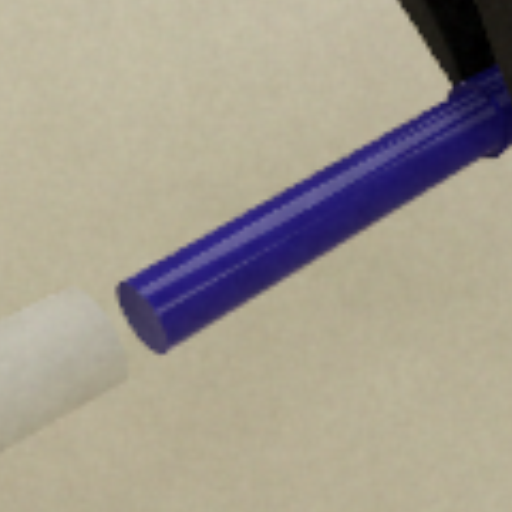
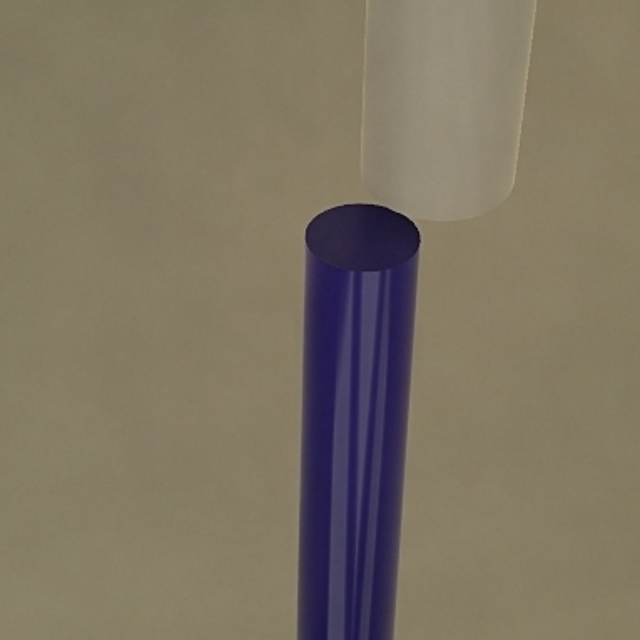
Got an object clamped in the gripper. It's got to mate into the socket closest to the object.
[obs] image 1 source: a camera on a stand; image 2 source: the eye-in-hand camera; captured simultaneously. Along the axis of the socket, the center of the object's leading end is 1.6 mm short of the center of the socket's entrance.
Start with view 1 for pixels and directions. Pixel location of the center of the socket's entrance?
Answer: [95, 336]

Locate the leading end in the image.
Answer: [141, 318]

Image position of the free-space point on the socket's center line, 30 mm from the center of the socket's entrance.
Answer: [380, 184]

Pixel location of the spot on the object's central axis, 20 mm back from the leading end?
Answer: [347, 197]

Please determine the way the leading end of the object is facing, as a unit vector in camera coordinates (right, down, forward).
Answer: [-0.65, 0.45, -0.62]

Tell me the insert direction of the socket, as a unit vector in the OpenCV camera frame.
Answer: [-0.63, 0.41, -0.66]

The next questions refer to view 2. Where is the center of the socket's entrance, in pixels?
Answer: [437, 172]

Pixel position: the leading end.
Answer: [362, 236]

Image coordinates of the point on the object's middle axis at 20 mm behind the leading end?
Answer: [350, 506]

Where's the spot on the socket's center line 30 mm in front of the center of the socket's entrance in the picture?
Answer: [408, 532]

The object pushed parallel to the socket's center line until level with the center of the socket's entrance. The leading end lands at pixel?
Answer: [363, 212]

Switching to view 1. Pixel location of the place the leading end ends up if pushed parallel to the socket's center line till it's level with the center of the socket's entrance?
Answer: [122, 329]

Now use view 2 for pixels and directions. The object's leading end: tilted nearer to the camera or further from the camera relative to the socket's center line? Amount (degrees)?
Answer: 4° further

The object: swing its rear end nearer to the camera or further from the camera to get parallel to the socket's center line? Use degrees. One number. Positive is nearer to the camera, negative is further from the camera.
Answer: -4

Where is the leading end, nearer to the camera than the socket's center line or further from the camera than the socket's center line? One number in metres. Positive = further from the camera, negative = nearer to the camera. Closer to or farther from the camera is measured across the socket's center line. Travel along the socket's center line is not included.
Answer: -0.004

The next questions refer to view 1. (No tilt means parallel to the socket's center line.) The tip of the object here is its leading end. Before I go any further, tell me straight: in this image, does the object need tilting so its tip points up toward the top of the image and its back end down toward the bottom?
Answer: Yes

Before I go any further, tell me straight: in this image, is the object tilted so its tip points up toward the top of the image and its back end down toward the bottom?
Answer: No
